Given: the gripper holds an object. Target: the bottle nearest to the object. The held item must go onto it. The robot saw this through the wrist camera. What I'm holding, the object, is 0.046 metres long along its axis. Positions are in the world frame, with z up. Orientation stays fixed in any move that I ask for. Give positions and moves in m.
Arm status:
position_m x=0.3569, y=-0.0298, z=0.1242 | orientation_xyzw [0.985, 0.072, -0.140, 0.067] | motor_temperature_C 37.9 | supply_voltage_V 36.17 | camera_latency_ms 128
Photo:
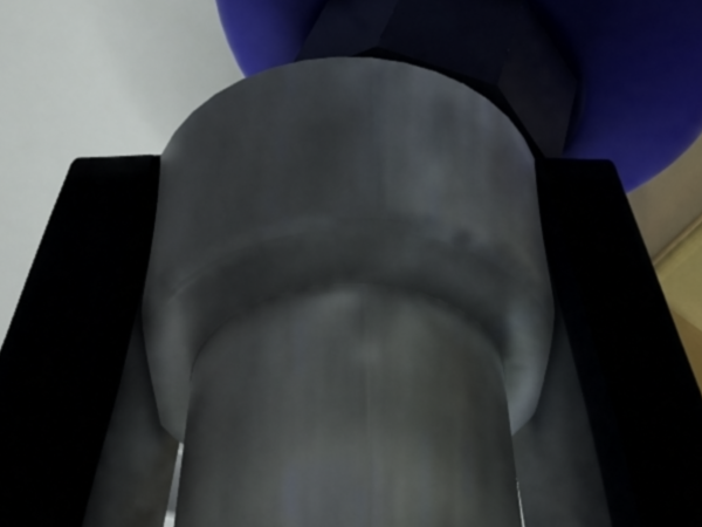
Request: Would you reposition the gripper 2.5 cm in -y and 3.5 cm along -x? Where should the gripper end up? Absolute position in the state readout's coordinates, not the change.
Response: x=0.3219, y=-0.0548, z=0.1242
